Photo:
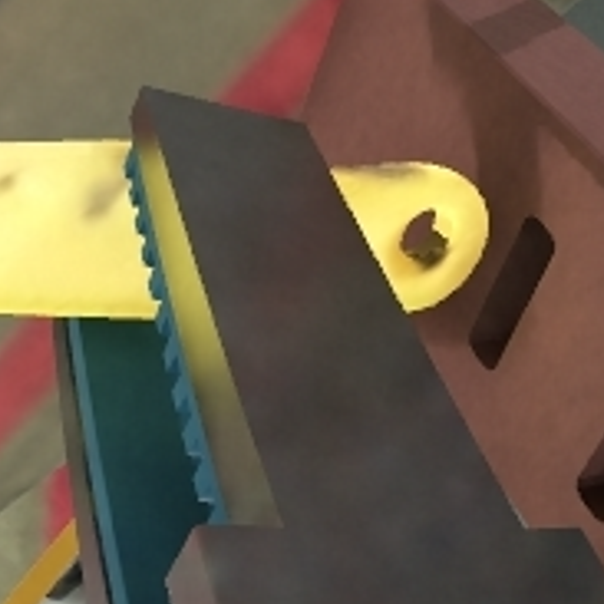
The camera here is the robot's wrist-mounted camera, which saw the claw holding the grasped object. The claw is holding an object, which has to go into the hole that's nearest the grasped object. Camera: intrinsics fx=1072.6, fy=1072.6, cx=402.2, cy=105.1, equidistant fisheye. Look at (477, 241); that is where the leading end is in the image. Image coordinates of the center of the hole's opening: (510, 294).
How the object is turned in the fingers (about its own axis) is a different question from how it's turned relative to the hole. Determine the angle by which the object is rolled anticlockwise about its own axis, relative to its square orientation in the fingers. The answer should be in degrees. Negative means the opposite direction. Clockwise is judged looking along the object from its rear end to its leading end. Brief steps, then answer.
Across its leading end, its midline runs from (465, 275) to (490, 206)
Square in the fingers, that would run from (460, 270) to (495, 211)
So it's rolled about 13° anticlockwise
Answer: +13
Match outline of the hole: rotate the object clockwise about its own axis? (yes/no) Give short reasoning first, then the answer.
Across its leading end, its midline runs from (465, 275) to (490, 206)
Matched to the hole, that would run from (462, 272) to (493, 209)
So it's rolled about 9° anticlockwise
Answer: yes
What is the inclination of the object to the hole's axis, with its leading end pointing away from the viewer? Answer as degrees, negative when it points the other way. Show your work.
If it were straight, the object would be seen about 53° from end-on
It's seen about 47° from end-on
Its rear end leans 53 - 47 = 6° toward the viewer, so its leading end points away from the viewer
Answer: +6
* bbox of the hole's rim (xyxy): [469, 217, 555, 369]
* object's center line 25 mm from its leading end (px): (305, 240)
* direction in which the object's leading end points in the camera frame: [0.78, 0.08, 0.62]
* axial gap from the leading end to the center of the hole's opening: 4.9 mm
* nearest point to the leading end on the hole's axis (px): (478, 295)
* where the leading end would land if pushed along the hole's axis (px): (508, 241)
